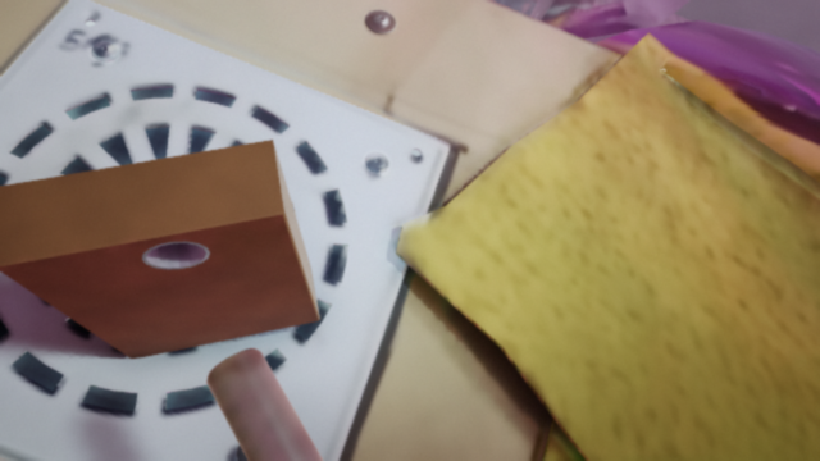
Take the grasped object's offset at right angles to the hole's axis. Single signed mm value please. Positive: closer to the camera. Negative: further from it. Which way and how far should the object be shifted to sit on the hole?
-6.7
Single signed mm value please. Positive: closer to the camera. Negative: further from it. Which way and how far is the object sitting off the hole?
6.7
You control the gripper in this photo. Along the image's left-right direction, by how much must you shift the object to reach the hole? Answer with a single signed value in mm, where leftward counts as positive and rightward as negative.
+8.5 mm
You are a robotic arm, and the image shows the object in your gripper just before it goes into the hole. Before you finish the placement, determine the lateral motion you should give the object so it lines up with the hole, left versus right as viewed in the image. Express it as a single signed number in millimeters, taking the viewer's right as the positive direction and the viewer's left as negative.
-8.5 mm
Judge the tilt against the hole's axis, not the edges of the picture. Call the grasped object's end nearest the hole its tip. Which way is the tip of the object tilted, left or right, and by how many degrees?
Left, 21 degrees
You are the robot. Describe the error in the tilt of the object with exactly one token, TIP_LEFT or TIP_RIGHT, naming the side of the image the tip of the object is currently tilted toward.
TIP_LEFT
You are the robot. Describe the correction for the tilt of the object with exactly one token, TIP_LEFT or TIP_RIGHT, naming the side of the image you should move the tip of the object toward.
TIP_RIGHT
